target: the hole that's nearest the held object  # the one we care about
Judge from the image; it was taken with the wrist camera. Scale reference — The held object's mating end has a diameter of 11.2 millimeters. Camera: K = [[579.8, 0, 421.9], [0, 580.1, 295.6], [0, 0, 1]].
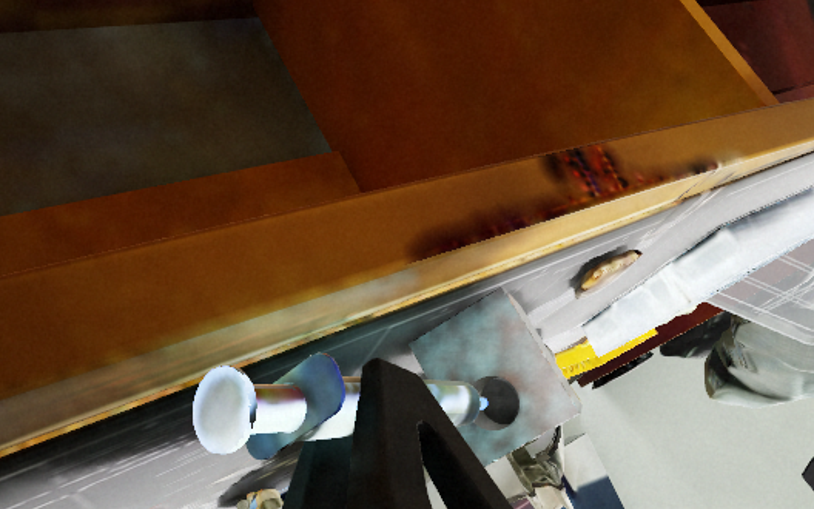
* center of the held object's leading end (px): (482, 402)
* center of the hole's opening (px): (492, 403)
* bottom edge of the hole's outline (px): (492, 431)
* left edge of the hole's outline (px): (465, 402)
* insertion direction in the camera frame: [0.27, 0.14, 0.95]
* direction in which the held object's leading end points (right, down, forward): [0.54, 0.14, 0.83]

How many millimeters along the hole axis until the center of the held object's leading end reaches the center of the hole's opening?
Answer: Hard to tell when looking along the axis: roughly 0 to 11 mm. A side view would help.
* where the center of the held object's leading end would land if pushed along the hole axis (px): (486, 402)
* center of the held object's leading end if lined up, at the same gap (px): (489, 403)
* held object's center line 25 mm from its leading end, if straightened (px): (463, 407)

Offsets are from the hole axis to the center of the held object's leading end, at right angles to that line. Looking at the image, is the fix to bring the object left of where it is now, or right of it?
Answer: The fix is to bring it right.

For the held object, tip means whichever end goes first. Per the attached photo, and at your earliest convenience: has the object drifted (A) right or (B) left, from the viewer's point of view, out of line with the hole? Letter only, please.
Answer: B

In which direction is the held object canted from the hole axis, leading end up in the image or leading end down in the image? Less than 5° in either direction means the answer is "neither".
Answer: neither

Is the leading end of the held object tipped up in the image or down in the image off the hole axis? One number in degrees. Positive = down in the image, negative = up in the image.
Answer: 1

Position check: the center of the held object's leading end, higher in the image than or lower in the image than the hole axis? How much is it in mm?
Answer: 0 mm
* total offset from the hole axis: 2 mm
